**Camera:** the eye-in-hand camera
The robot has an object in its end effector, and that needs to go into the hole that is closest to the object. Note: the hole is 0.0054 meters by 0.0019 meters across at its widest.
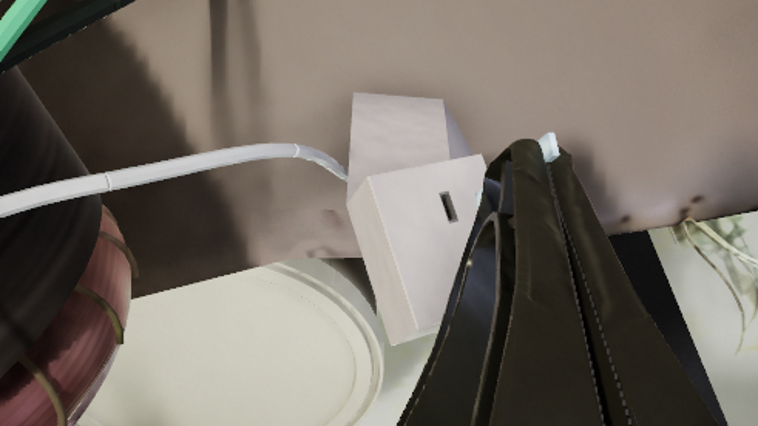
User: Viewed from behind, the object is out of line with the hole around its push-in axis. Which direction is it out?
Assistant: Clockwise

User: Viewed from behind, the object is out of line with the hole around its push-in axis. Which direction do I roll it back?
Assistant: Counterclockwise

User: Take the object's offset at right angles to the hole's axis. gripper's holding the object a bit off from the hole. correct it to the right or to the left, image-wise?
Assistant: to the left

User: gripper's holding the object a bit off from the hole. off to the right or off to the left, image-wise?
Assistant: to the right
